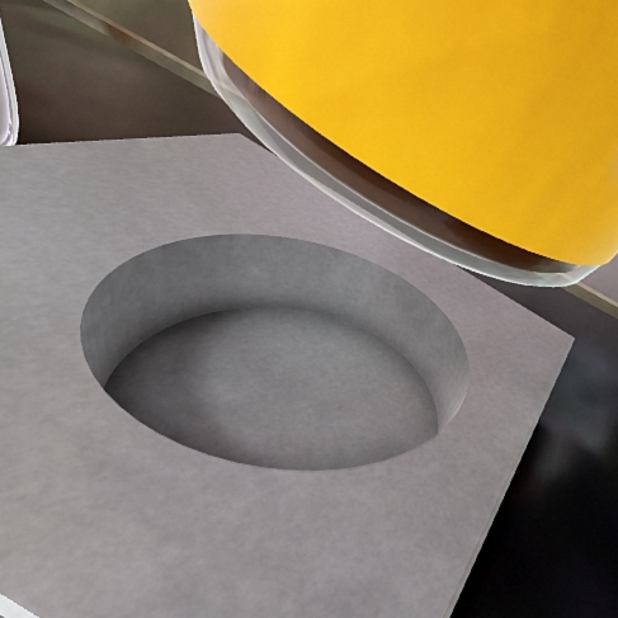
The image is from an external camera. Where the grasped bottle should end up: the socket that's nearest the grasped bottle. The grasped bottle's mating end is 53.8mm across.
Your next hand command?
Swing the grasped bottle's back end 7 degrees to the left, pivoting on its lower end. Move the grasped bottle 0.0095 m to the left. Then push it straight in.

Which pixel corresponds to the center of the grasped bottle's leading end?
(429, 167)

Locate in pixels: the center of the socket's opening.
(313, 328)

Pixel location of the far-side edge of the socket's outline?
(342, 250)

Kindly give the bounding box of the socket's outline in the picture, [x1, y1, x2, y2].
[81, 234, 468, 470]

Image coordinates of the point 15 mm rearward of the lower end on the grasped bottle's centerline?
(485, 50)

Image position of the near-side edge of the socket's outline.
(263, 467)

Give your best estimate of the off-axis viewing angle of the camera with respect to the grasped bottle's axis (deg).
73 degrees

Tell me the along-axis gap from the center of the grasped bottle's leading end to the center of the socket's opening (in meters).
0.0319 m

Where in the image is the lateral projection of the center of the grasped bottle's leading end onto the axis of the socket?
(355, 136)

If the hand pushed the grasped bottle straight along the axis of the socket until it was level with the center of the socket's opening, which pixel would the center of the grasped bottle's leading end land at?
(371, 344)
